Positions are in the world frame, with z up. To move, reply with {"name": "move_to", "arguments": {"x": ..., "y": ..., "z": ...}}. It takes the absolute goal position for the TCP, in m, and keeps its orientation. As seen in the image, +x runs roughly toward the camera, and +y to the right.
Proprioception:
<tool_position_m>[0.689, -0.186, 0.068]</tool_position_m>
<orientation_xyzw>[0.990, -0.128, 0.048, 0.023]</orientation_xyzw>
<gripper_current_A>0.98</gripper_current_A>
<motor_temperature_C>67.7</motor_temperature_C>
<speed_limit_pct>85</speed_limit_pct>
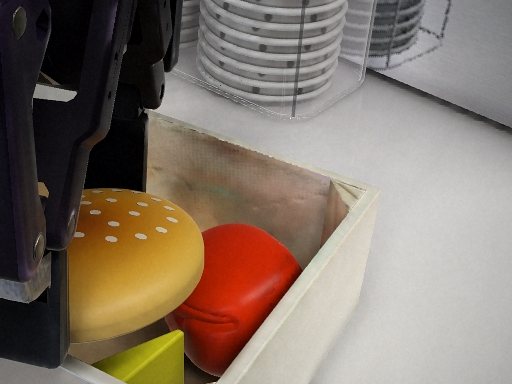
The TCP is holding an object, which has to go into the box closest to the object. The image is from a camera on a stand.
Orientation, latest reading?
[0.990, -0.128, 0.048, 0.023]
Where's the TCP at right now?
[0.689, -0.186, 0.068]
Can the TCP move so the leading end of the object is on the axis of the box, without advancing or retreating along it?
{"name": "move_to", "arguments": {"x": 0.649, "y": -0.173, "z": 0.068}}
